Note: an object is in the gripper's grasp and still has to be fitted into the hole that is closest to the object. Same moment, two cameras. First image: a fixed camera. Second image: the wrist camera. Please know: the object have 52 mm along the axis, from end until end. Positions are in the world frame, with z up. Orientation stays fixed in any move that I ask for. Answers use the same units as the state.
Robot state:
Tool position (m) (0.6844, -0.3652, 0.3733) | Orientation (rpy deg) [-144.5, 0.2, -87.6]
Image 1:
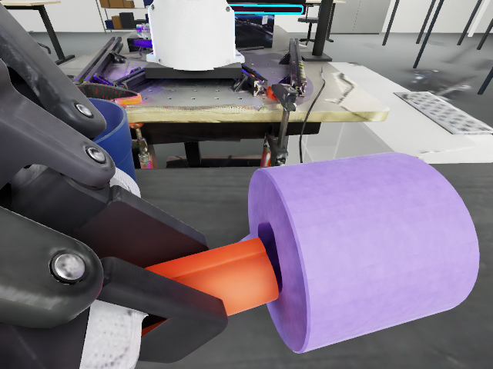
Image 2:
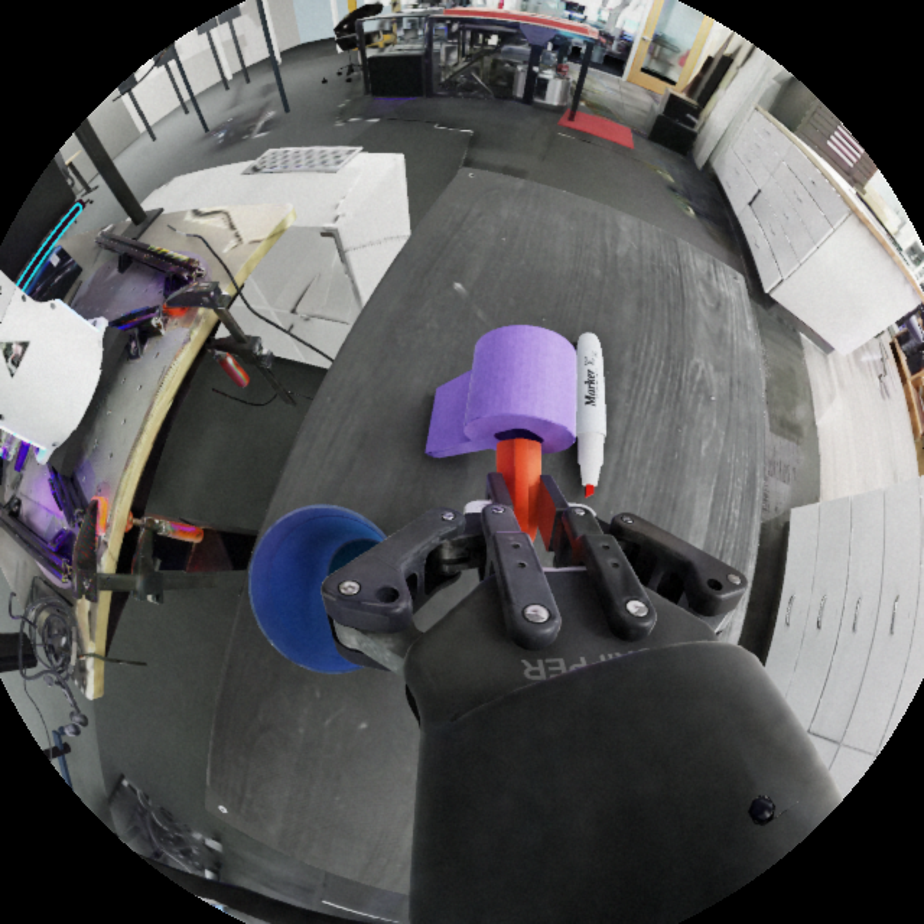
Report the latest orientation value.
[-144.5, 0.2, -87.6]
